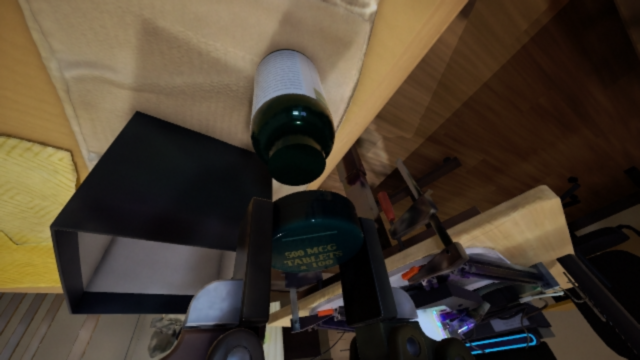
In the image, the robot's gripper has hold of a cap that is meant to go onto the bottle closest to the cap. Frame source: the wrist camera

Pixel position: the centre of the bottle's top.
(297, 166)
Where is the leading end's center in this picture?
(308, 220)
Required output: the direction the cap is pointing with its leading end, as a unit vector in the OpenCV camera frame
[-0.14, -0.72, 0.68]
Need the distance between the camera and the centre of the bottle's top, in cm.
12.0 cm
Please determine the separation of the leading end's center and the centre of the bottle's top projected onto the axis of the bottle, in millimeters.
35.0 mm
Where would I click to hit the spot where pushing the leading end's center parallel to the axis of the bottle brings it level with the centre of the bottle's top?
(301, 163)
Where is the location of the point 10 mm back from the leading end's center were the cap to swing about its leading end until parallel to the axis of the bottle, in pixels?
(311, 242)
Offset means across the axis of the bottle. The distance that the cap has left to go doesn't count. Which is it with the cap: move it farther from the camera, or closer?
Move it farther from the camera, 2.1 mm.
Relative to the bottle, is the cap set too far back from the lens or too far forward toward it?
Too far forward toward the lens, 2.1 mm.
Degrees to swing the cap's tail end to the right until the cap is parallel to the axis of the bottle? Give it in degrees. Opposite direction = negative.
-0.1
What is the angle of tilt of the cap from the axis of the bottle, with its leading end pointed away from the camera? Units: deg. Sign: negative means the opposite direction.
0.6
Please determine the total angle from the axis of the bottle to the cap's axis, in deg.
0.6 degrees
